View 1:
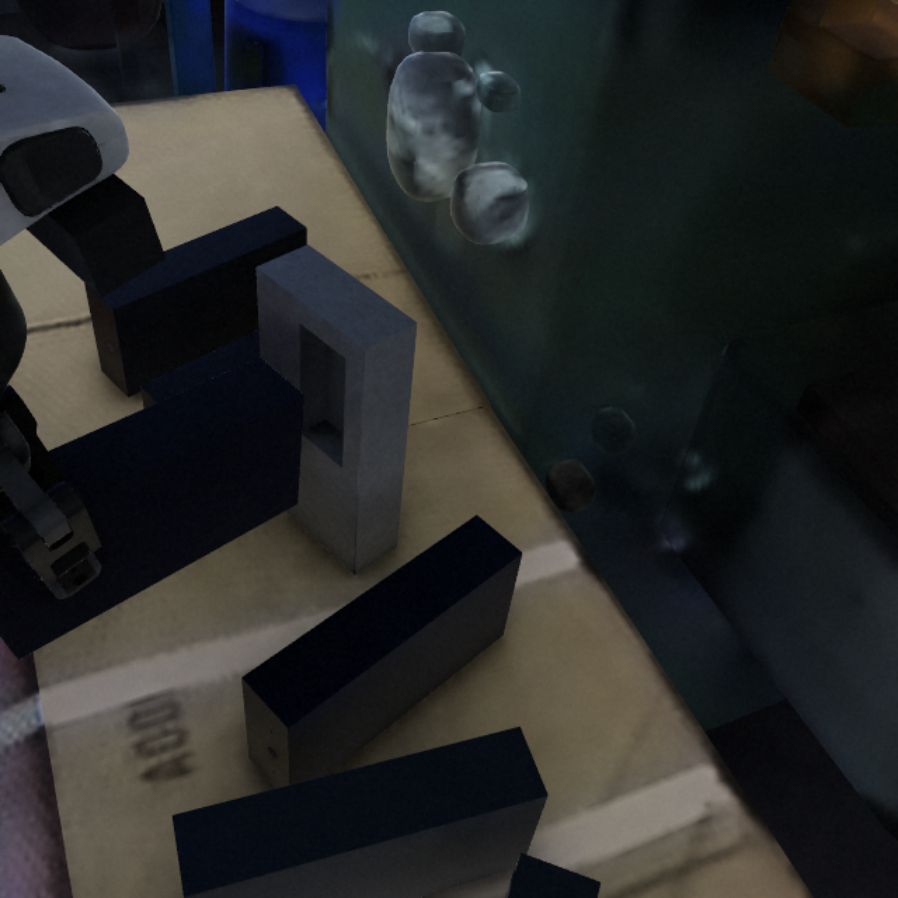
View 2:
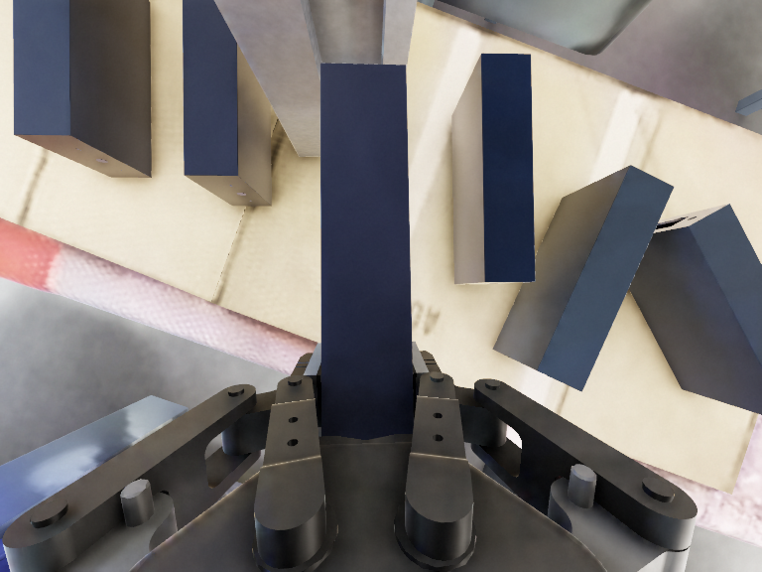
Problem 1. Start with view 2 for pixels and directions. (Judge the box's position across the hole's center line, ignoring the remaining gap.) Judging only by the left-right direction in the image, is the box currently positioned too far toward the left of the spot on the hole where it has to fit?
No
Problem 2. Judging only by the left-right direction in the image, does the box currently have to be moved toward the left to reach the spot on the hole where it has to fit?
Yes
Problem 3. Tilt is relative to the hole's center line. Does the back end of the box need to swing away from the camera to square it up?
Yes
